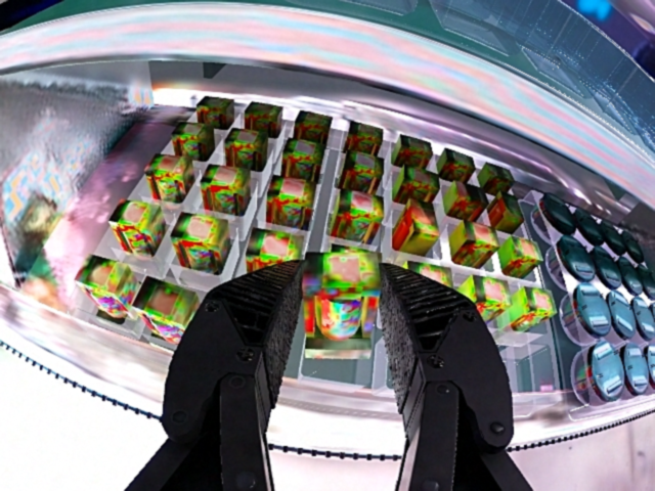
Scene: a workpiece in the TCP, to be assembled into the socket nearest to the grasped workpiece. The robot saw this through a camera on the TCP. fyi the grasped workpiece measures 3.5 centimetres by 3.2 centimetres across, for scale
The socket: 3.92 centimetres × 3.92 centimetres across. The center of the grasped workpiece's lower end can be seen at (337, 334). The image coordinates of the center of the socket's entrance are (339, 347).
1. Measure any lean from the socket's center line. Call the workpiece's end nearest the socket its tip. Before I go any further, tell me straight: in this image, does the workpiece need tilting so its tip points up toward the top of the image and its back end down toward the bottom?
Yes

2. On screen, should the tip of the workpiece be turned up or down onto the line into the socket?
up

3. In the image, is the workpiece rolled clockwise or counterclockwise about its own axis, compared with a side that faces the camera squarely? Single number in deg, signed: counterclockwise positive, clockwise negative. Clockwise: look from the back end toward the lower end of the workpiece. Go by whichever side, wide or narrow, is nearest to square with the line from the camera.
3

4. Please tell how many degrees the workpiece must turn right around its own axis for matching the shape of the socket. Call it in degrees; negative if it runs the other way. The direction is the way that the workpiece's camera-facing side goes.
-6

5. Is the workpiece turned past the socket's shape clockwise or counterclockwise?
counterclockwise

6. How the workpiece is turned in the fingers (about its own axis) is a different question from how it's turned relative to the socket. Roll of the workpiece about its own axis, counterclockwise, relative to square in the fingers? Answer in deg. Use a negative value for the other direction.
2

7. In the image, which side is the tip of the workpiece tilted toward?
Right

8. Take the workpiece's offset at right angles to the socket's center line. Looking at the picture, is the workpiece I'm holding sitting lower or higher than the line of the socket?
higher

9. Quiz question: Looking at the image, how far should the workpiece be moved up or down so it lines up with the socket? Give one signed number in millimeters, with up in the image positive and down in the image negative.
-5 mm

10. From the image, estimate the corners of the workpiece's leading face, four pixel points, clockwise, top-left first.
(314, 311), (359, 312), (362, 359), (312, 358)

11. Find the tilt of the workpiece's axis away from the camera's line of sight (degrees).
32

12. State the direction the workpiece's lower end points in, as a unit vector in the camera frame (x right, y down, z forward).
[-0.01, 0.75, 0.66]

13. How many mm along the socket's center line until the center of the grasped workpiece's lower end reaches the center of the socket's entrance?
8 mm

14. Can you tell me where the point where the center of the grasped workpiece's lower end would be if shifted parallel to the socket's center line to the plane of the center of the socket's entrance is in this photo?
(334, 339)
